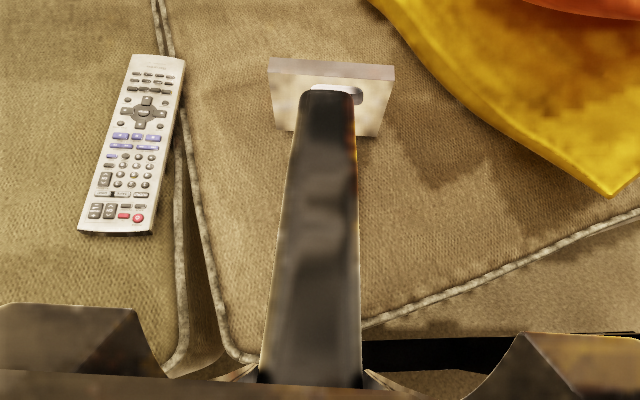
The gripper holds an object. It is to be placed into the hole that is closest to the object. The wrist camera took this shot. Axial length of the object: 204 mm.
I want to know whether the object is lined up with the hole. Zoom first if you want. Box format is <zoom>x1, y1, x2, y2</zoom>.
<zoom>160, 0, 430, 270</zoom>
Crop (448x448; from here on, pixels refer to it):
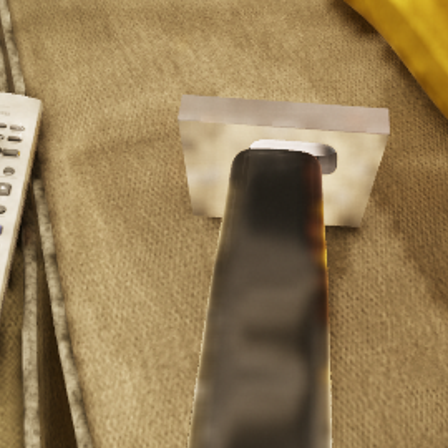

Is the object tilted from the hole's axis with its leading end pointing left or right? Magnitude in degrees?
0 degrees

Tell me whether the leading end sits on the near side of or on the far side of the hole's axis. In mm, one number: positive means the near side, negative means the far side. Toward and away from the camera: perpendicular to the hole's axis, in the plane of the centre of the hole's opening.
3.1

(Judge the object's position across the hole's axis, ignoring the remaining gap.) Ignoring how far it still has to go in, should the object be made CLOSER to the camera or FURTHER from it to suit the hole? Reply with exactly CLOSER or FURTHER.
FURTHER

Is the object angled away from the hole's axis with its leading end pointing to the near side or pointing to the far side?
far side

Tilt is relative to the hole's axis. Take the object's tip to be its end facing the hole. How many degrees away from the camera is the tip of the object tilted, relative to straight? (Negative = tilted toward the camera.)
6°
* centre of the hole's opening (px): (292, 158)
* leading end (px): (277, 161)
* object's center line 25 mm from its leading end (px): (274, 199)
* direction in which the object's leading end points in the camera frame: [0.05, -0.85, 0.52]
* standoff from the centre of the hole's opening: 5.4 mm
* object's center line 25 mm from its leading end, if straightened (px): (274, 204)
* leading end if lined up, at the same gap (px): (291, 167)
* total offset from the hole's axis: 7.7 mm
